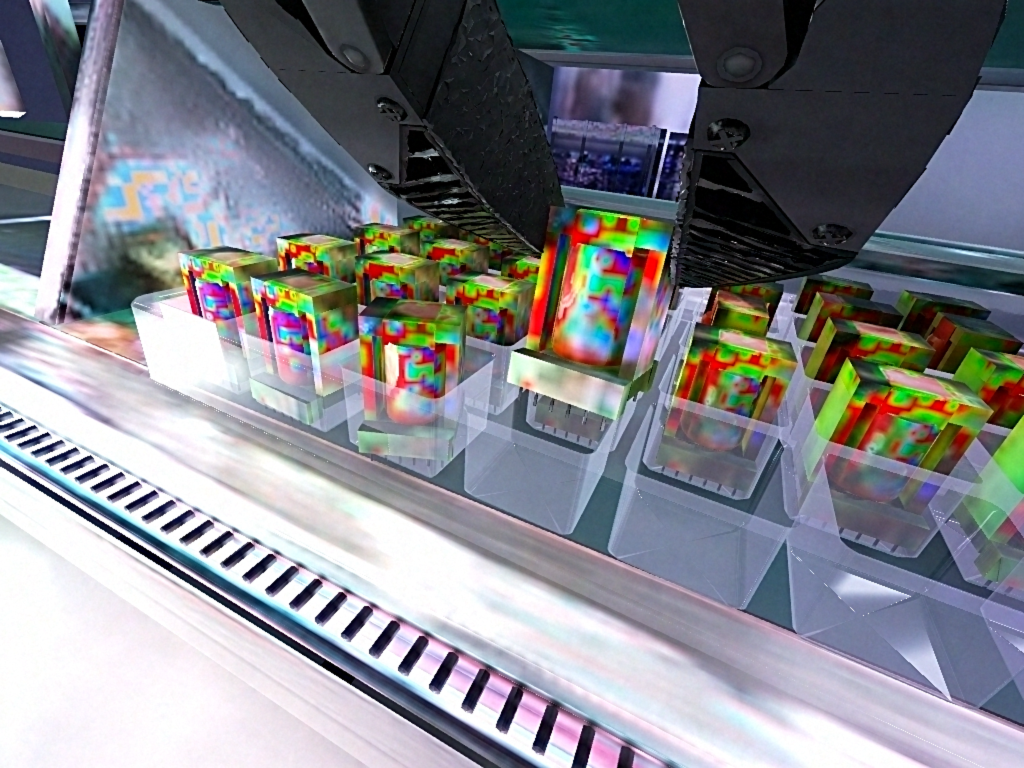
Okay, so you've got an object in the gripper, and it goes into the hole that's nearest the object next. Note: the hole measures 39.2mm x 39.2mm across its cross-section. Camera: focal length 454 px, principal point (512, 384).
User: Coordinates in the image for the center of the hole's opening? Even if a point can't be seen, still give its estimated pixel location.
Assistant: (549, 400)

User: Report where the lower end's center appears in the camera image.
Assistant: (579, 400)

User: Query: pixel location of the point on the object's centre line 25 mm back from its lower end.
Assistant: (597, 318)

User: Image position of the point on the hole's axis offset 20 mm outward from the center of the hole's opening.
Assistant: (558, 341)

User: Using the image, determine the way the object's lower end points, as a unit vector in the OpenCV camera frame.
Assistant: [-0.16, 0.93, 0.34]

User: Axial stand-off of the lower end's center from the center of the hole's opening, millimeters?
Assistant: 3.8 mm

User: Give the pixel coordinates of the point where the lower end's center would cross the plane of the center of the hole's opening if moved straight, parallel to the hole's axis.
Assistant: (577, 411)

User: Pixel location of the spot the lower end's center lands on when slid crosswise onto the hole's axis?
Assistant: (551, 390)

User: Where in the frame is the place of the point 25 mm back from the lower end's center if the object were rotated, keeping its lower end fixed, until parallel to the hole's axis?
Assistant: (594, 322)

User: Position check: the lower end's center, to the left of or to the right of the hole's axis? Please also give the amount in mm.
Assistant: right, 8.9 mm

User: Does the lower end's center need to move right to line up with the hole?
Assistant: no

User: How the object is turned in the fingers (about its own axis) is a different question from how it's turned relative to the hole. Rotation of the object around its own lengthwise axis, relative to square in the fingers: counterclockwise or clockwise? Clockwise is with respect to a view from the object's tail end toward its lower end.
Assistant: clockwise

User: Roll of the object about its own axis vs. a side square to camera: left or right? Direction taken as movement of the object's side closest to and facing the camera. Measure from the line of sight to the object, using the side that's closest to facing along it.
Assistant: left

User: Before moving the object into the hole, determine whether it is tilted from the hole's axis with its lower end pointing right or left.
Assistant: left

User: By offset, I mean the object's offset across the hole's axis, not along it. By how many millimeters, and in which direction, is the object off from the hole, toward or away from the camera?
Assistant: 3.3 mm toward the camera

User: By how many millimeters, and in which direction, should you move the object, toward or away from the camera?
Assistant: 3.3 mm away from the camera

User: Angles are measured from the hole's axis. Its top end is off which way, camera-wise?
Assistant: Away from the camera.

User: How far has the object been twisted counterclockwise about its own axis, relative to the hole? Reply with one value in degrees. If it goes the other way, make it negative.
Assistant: -5.6

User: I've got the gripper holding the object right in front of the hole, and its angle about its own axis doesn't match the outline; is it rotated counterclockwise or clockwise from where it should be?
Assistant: It's rotated 5.6° clockwise from where it should be.

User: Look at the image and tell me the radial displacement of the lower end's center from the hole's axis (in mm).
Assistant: 9.5 mm
